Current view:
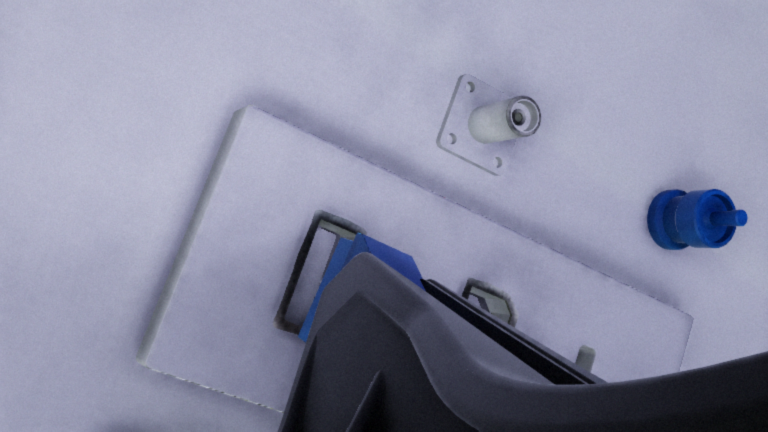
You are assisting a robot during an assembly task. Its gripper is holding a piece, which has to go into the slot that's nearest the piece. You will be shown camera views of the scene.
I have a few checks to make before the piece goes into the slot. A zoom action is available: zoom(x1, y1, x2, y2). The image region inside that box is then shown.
zoom(80, 142, 370, 432)
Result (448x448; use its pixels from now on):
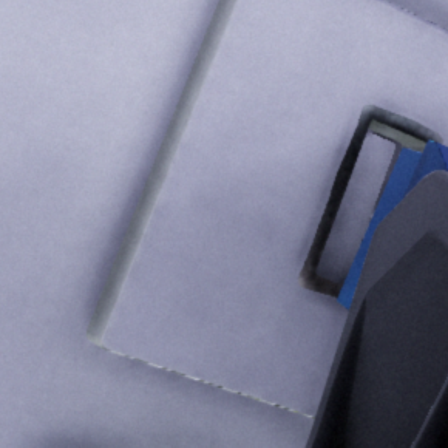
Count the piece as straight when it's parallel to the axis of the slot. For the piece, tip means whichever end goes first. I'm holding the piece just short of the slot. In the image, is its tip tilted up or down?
Up
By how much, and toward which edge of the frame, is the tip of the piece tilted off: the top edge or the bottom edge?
7° toward the top edge
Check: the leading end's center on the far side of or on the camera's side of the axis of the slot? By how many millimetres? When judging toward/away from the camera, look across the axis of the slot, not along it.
Camera's side, 3.4 mm
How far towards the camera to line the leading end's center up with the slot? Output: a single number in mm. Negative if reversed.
-3.4
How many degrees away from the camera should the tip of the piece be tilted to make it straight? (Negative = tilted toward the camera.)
-3°
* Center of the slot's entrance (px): [373, 207]
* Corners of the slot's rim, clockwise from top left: [371, 117], [430, 142], [375, 298], [313, 275]
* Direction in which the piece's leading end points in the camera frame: [-0.38, -0.09, 0.92]
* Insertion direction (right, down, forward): [-0.44, 0.03, 0.90]
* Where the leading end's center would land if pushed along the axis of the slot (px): [344, 227]
